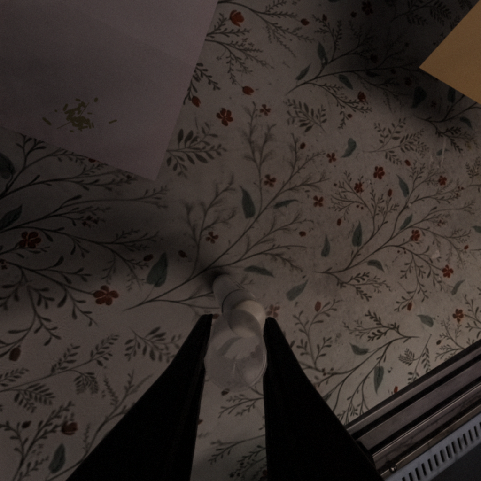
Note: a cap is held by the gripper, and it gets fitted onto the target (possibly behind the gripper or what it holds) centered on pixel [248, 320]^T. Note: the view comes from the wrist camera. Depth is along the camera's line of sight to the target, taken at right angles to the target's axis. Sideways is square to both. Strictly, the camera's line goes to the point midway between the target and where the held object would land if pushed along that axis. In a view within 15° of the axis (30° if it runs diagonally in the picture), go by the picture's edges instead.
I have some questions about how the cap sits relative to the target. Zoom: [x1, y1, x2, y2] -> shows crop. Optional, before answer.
[170, 270, 280, 380]
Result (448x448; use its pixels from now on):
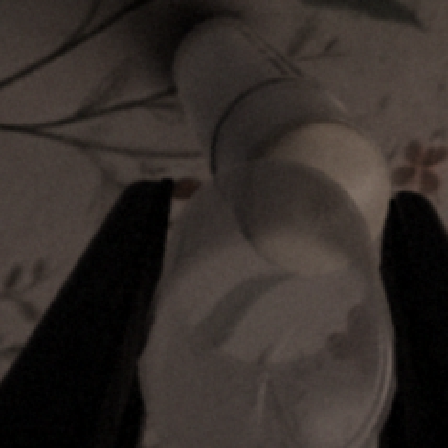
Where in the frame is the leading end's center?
(270, 262)
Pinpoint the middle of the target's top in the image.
(321, 203)
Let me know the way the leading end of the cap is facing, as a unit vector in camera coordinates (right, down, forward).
[-0.01, 0.05, 1.00]
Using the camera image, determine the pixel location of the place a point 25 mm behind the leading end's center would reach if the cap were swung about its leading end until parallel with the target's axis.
(324, 376)
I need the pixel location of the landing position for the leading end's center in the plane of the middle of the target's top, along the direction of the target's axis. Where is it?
(251, 223)
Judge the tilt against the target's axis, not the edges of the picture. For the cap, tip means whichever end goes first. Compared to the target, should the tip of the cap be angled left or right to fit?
Left.
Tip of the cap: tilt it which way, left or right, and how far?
9.3° to the left
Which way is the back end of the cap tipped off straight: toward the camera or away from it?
The back end is tipped toward the camera.
